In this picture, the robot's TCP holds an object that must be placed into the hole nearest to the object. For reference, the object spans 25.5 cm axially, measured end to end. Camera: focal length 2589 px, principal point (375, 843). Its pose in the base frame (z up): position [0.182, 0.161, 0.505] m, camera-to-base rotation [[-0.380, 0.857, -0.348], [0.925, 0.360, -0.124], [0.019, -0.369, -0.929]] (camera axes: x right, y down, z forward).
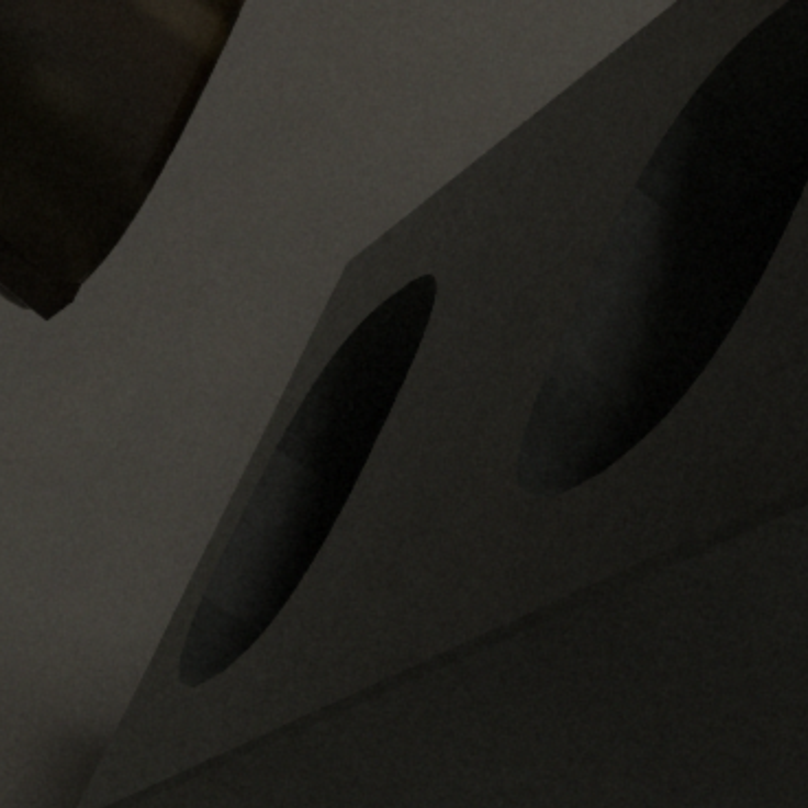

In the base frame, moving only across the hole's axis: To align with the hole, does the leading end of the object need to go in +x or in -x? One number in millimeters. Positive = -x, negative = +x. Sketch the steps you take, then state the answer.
Move down in the image ≈ 15.3 mm, along [0.87, -0.23, -0.44]
Move away from the camera ≈ 10.3 mm, along [-0.50, -0.41, -0.77]
x: 15.3 × 0.87 + 10.3 × -0.5 = 8.2 mm
Answer: -8.2

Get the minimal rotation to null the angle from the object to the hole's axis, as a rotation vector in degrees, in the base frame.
[4, -1, -1]

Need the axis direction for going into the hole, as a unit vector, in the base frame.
[0.00, 0.88, -0.47]

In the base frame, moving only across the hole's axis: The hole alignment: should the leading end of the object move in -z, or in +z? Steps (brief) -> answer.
Move down in the image ≈ 15.3 mm, along [0.87, -0.23, -0.44]
Move away from the camera ≈ 10.3 mm, along [-0.50, -0.41, -0.77]
z: 15.3 × -0.44 + 10.3 × -0.77 = -14.7 mm
Answer: -z

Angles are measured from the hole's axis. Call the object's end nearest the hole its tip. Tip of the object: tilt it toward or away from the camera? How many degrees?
Toward, 4°

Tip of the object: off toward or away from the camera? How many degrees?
Away, 4°

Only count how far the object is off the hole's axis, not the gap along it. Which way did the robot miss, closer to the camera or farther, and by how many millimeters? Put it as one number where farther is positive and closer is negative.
-10.3 mm

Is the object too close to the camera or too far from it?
Too close
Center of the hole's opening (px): (304, 480)
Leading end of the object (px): (154, 132)
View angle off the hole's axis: 77 deg
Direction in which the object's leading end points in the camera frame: [0.79, 0.48, 0.39]
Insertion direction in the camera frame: [0.81, 0.49, 0.33]
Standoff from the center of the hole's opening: 25.7 mm
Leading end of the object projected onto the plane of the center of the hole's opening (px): (440, 330)
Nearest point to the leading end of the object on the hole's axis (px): (29, 299)
